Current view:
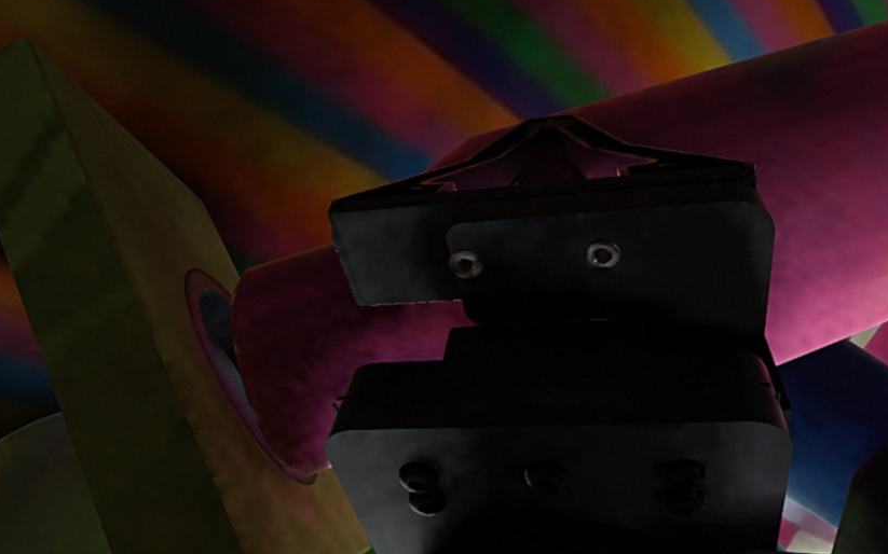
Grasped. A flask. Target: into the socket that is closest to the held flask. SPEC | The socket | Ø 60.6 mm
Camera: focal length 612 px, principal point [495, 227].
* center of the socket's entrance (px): [255, 373]
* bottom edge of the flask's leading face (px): [295, 468]
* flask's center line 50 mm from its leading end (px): [435, 316]
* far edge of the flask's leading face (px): [284, 363]
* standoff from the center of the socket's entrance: 7 mm
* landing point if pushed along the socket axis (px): [244, 386]
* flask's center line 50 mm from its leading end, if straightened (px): [421, 284]
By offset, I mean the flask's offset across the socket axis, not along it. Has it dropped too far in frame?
Yes
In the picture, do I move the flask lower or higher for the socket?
Move it higher in the picture.
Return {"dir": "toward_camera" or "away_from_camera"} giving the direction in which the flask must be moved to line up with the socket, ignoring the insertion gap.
{"dir": "away_from_camera"}
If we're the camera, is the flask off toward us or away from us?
toward us
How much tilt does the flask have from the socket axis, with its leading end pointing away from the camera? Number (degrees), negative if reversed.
1
